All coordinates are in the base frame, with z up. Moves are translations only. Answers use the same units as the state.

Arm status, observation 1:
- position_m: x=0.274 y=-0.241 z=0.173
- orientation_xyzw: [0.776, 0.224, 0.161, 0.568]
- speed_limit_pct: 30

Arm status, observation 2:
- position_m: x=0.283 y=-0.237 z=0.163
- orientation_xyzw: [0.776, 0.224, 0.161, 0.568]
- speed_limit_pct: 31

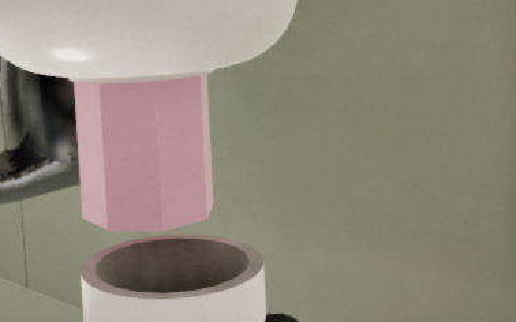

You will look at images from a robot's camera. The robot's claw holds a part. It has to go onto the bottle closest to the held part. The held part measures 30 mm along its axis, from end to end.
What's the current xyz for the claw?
x=0.283 y=-0.237 z=0.163
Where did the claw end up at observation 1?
x=0.274 y=-0.241 z=0.173
